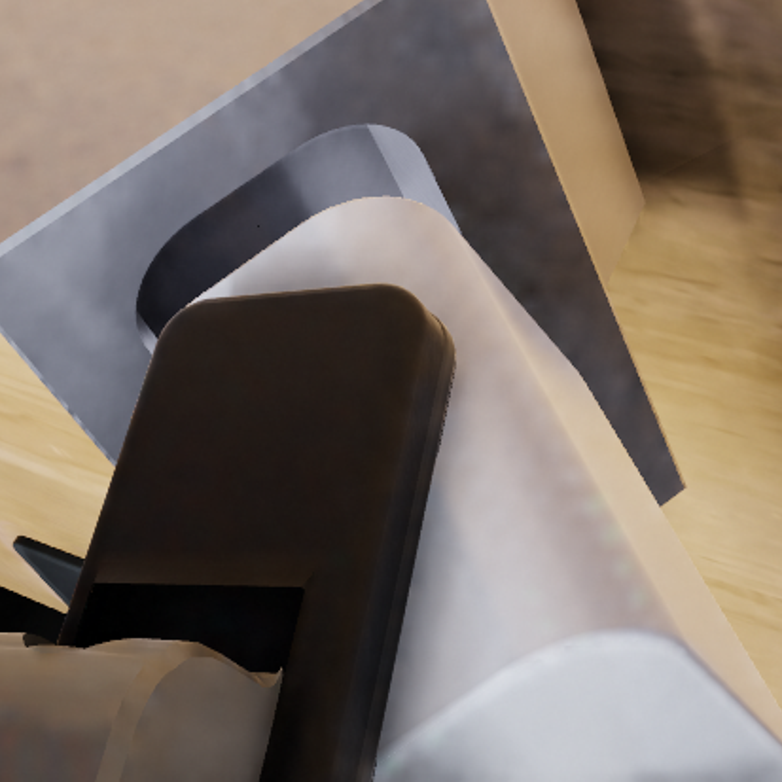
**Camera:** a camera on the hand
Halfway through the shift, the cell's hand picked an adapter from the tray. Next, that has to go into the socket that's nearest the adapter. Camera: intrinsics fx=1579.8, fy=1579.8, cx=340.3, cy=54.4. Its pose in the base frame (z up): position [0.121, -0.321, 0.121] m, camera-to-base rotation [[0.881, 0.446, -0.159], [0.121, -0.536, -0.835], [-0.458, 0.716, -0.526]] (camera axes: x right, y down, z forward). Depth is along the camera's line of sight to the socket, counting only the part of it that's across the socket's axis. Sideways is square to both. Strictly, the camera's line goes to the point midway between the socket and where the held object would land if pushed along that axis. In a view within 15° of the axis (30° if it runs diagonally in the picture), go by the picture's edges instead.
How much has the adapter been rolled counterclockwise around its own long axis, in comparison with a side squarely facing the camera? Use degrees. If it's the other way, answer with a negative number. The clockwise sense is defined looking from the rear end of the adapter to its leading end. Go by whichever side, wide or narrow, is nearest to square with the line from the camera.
15
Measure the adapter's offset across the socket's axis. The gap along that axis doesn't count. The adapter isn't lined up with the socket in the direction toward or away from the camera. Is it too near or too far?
Too near
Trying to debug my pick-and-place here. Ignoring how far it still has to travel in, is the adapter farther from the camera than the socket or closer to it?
Closer
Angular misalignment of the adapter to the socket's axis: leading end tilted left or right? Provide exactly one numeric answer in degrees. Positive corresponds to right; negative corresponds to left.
10
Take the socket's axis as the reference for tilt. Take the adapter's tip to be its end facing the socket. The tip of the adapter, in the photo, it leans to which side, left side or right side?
right
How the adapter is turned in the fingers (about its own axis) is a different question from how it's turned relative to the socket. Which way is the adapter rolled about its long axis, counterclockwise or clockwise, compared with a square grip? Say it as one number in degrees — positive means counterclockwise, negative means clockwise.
1
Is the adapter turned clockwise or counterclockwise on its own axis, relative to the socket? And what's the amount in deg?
counterclockwise, 10°
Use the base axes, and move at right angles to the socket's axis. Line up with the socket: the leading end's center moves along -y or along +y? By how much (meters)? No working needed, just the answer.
-y, 0.0031 m
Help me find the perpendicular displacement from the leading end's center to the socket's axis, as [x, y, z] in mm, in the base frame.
[1.8, -3.1, -0.1]
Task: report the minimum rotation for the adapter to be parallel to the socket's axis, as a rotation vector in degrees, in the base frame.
[-4, 9, -2]
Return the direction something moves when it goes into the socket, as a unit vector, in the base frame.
[-0.74, -0.43, -0.53]
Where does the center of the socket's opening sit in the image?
[336, 331]
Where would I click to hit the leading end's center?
[382, 388]
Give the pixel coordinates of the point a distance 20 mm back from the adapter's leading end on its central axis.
[466, 575]
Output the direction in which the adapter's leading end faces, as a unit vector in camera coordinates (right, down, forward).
[-0.30, -0.54, 0.79]
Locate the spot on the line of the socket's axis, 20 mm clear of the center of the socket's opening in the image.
[446, 478]
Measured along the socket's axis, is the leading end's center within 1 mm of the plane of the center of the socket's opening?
no
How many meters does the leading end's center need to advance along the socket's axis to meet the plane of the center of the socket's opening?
0.0113 m
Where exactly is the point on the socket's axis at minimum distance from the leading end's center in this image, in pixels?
[396, 410]
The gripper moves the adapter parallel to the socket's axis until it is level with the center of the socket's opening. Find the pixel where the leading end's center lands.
[322, 309]
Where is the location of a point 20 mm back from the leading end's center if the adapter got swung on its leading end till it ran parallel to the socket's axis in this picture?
[507, 556]
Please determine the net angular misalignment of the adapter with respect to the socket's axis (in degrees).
10°
